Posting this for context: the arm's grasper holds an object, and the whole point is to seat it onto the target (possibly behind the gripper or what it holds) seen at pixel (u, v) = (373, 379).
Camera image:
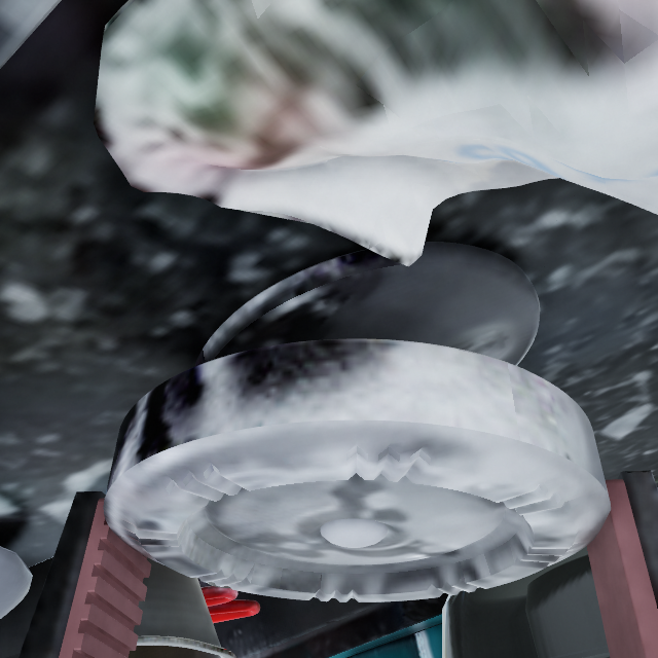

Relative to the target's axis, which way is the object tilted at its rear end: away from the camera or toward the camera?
toward

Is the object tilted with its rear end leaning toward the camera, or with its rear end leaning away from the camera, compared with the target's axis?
toward

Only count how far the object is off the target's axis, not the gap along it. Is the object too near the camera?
Yes

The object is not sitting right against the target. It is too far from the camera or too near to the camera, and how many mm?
Too near to the camera, by 10 mm.

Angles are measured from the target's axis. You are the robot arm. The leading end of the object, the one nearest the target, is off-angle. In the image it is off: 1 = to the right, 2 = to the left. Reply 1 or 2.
1

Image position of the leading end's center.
(353, 466)

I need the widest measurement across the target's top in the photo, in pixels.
356

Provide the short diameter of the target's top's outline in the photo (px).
167

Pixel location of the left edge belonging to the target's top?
(206, 430)

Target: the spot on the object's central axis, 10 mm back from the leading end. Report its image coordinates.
(353, 524)

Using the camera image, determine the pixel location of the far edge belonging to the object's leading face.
(377, 540)

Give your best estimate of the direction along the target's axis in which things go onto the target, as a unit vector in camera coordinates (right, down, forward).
[-0.24, -0.81, 0.54]

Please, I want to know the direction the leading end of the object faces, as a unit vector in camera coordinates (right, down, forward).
[0.01, -0.81, 0.58]

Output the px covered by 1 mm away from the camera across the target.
2.3

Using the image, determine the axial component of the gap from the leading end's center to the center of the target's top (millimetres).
20

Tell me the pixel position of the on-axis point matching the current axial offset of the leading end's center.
(403, 471)

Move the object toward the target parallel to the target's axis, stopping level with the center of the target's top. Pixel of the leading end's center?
(325, 369)
